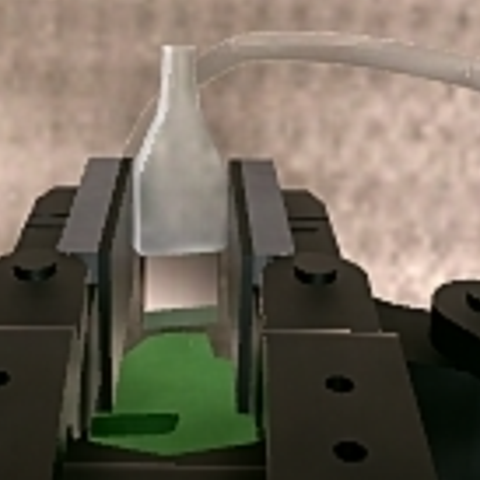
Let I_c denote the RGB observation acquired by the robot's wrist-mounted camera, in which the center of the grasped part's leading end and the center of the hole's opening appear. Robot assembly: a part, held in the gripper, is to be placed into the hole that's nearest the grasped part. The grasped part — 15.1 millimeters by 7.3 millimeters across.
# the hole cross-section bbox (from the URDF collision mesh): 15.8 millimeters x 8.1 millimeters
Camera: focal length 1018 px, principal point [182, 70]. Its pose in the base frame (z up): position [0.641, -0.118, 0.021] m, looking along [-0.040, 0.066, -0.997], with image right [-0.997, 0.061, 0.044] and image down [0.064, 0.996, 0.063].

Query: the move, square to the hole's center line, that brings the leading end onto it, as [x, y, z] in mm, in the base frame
[9.7, 0.4, 1.4]
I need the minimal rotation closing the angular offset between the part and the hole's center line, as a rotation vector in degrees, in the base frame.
[1, 0, 6]
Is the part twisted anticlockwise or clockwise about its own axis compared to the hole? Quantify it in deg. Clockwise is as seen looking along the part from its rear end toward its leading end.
Anticlockwise, 24 deg
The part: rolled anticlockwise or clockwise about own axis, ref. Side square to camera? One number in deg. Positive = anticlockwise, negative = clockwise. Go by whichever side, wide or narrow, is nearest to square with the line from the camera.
+13
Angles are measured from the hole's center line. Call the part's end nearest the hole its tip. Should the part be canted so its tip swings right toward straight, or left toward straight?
Right
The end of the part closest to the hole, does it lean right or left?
It leans left.
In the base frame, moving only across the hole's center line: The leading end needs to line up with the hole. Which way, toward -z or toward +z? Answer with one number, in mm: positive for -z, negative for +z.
-1.4
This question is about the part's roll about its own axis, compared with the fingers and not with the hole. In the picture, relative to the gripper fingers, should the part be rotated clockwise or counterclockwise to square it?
It should be rotated clockwise.
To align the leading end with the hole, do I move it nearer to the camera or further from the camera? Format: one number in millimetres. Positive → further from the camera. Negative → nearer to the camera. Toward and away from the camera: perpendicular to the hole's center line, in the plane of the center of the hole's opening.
-1.1
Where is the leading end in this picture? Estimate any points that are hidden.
[179, 323]
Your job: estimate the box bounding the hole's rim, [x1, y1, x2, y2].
[78, 413, 179, 436]
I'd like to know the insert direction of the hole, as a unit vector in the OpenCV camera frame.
[0.11, 0.99, 0.07]
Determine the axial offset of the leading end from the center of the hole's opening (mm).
14.8 mm
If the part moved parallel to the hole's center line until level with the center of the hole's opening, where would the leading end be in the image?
[189, 414]
